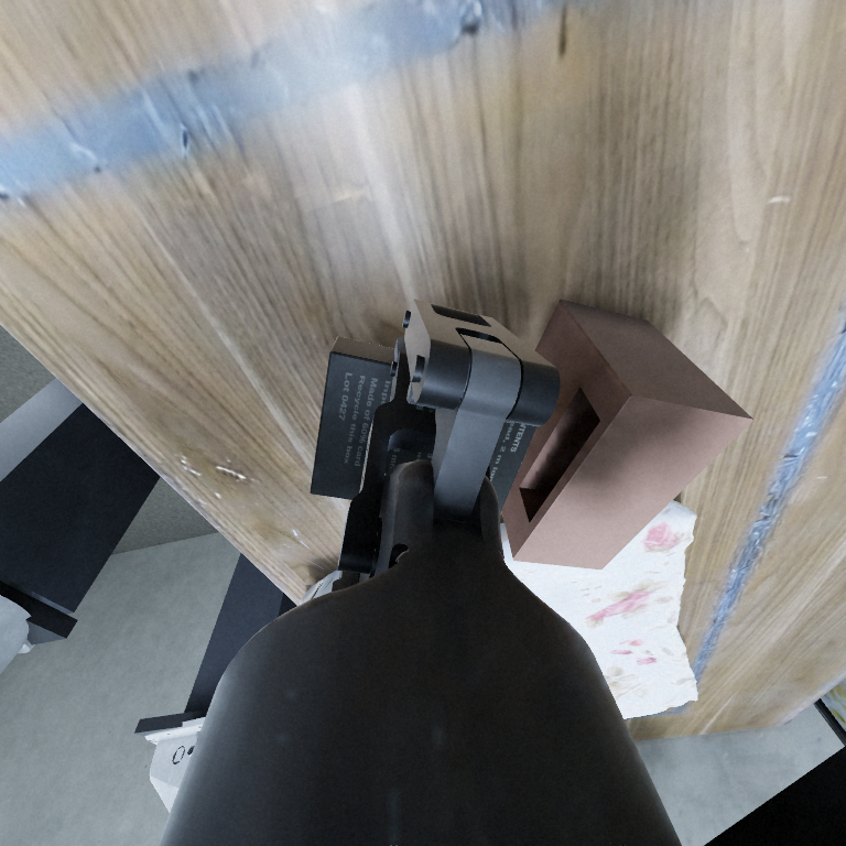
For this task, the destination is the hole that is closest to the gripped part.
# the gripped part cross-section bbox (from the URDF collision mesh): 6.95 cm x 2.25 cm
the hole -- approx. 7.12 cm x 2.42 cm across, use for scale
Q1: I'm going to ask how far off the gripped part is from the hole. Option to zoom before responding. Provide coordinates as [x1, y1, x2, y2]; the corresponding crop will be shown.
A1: [190, 270, 670, 750]
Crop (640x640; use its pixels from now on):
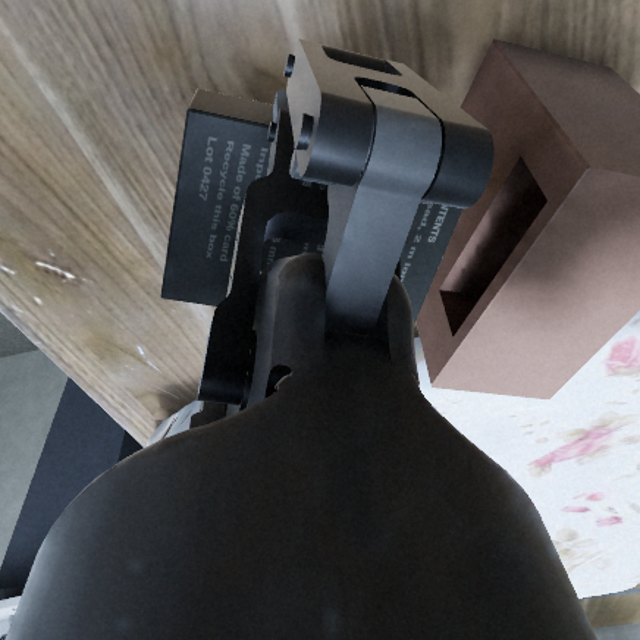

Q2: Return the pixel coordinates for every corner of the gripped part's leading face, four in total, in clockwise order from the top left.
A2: (458, 144), (480, 170), (409, 336), (397, 299)

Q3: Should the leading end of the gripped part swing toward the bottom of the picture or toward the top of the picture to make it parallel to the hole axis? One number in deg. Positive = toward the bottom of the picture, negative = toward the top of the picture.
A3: -1

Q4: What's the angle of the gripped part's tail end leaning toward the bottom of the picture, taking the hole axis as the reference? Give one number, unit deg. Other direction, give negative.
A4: -1

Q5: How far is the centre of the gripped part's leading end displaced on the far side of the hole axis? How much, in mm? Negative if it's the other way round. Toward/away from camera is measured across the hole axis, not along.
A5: 2.0

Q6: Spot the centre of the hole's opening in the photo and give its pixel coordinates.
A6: (484, 252)

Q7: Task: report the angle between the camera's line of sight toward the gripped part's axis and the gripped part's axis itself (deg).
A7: 67 degrees

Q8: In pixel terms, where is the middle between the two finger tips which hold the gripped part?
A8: (282, 205)

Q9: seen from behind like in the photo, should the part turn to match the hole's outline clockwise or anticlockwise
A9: clockwise

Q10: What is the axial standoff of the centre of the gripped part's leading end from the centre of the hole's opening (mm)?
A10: 19.4 mm

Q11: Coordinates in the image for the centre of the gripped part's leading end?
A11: (433, 243)

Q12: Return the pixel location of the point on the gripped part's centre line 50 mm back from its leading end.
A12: (299, 218)

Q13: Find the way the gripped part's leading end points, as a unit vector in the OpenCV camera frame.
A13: [0.97, 0.18, 0.16]

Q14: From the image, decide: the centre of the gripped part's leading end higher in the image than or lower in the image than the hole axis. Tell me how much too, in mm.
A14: Higher, 0.4 mm

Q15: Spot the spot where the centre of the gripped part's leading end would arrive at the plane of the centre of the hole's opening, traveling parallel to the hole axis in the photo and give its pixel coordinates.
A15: (481, 251)

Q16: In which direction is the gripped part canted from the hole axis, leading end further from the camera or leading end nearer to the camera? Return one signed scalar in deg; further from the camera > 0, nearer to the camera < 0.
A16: -1

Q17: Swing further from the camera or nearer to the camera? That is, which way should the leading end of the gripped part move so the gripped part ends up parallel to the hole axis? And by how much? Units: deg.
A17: Further, 1 degree
